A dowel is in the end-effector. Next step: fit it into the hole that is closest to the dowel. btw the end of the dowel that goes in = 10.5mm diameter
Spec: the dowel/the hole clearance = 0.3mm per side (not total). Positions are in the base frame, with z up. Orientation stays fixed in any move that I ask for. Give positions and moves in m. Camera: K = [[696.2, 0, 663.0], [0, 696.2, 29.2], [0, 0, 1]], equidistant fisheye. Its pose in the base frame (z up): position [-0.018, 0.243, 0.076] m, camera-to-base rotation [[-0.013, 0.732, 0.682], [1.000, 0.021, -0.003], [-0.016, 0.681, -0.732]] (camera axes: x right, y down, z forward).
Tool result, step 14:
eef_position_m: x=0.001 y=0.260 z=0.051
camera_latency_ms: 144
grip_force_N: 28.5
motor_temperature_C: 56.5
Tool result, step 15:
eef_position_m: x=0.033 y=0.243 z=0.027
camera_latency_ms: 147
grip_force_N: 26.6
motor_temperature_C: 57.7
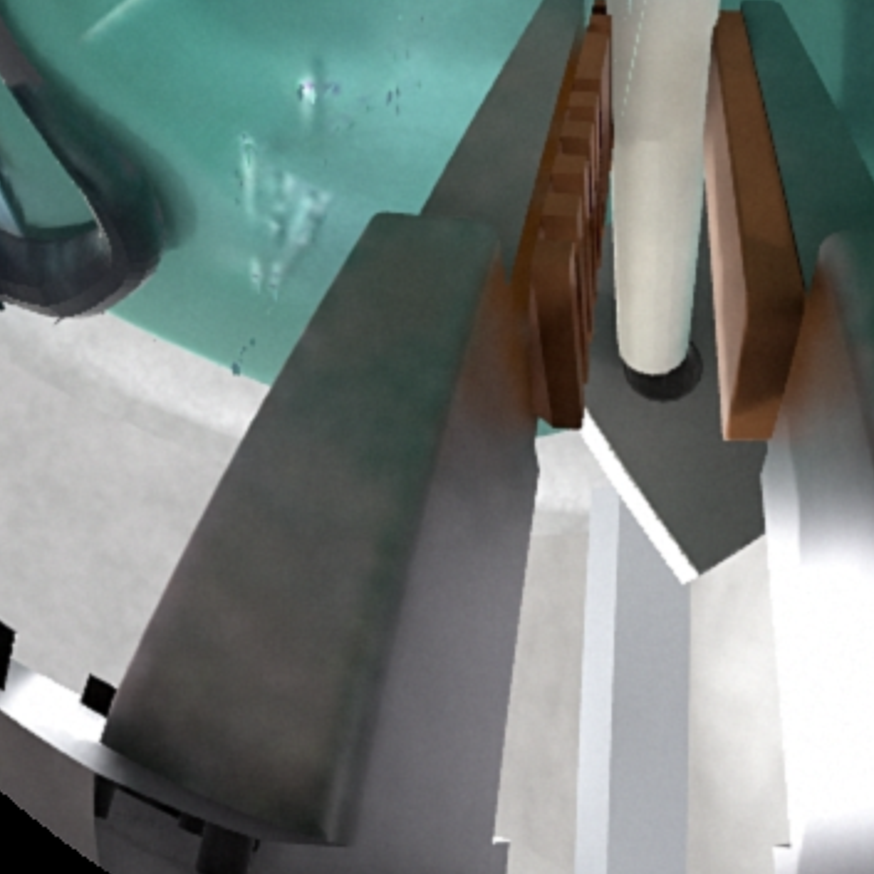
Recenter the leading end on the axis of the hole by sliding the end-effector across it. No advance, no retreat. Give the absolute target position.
x=0.033 y=0.245 z=0.029
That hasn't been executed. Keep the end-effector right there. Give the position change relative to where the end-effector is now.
x=0.000 y=0.000 z=0.000
